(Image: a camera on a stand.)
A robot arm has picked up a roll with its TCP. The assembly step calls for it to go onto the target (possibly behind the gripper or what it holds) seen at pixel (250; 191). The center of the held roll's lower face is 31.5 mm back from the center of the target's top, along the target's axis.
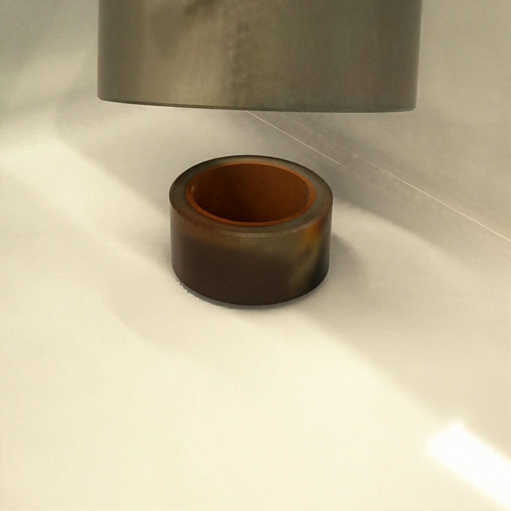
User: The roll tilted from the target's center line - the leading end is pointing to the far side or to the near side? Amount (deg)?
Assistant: 23 degrees to the near side

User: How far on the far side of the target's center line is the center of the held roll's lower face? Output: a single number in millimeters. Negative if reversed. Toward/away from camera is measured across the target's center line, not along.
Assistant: -7

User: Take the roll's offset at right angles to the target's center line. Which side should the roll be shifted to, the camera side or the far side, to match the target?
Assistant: The far side, 7 mm.

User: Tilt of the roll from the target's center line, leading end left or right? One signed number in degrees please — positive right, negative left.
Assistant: -1

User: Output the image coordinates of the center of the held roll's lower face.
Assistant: (257, 103)

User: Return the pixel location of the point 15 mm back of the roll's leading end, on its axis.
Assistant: (259, 46)

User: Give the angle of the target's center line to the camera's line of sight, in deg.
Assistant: 61

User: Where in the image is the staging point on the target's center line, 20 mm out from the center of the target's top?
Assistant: (251, 129)

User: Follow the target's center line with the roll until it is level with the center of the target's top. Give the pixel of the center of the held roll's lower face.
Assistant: (255, 204)

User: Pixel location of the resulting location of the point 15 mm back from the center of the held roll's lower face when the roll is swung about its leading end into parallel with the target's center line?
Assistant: (258, 51)

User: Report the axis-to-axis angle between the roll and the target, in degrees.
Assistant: 23
